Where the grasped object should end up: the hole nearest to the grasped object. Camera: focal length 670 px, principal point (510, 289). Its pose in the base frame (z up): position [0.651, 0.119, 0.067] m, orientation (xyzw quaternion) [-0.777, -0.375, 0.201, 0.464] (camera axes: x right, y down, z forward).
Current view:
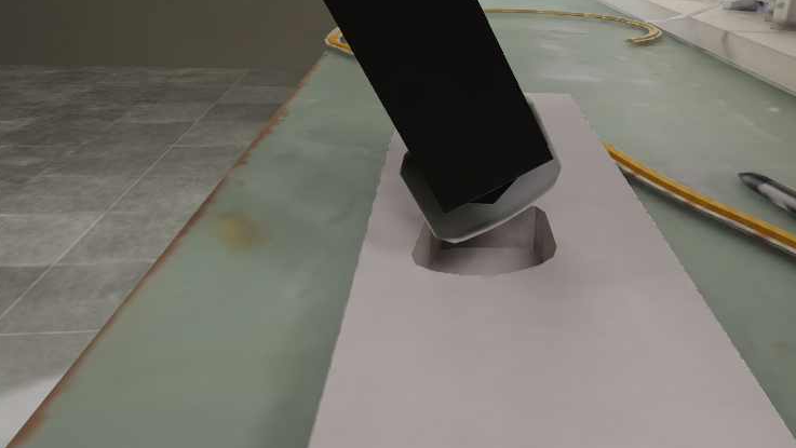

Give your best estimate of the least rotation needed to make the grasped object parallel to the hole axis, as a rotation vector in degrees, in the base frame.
[-17, 25, 0]

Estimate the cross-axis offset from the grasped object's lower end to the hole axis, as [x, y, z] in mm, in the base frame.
[-3.4, -0.9, 0.0]

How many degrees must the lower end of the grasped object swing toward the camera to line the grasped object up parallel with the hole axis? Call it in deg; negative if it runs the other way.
-9

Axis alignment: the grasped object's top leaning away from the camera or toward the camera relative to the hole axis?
Away

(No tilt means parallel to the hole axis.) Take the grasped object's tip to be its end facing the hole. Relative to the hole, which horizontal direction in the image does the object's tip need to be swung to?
Left

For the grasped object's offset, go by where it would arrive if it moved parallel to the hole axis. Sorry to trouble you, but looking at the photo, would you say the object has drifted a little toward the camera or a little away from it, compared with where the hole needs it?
toward

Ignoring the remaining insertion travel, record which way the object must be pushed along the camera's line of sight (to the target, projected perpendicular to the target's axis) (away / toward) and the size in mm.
Away, 2 mm

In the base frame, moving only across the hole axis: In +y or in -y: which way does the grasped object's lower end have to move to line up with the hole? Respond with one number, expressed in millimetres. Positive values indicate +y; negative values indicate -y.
-1

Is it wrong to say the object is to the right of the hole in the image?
No

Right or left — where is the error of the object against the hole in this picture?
Right

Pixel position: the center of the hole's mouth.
(484, 235)

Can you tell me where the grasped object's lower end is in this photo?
(502, 205)

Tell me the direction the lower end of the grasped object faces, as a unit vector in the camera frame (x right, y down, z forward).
[0.46, 0.83, 0.31]

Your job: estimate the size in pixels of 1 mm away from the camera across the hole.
2.5

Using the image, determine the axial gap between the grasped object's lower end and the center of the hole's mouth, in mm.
6 mm

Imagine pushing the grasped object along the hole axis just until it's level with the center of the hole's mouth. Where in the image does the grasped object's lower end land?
(501, 241)

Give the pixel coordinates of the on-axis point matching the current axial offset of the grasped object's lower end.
(484, 199)
